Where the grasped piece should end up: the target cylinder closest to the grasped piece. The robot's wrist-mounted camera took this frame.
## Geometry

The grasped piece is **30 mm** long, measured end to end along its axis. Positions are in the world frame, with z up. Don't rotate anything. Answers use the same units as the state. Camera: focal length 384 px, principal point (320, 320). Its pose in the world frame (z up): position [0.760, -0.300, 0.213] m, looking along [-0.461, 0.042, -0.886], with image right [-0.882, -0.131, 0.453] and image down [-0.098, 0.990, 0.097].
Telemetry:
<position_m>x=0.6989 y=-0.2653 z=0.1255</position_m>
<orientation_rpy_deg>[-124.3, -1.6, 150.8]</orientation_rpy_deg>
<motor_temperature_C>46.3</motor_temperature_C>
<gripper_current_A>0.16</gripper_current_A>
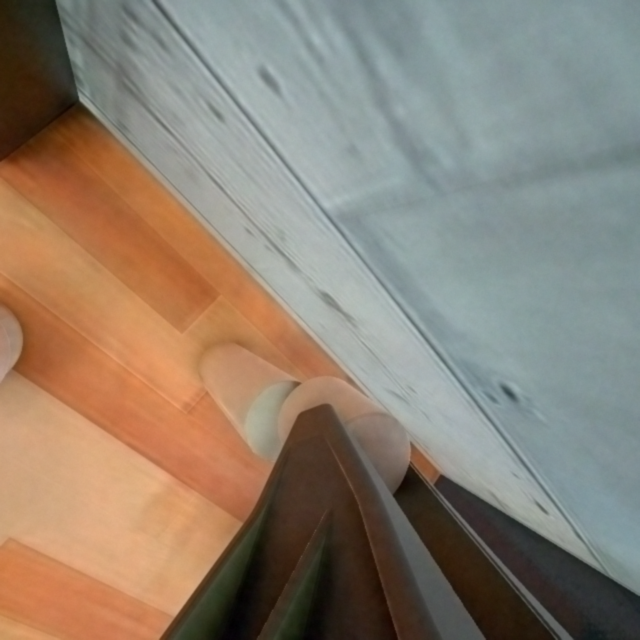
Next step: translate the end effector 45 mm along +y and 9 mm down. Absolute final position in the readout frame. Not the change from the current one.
x=0.6989 y=-0.2203 z=0.1165

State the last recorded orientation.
[-124.3, -1.6, 150.8]
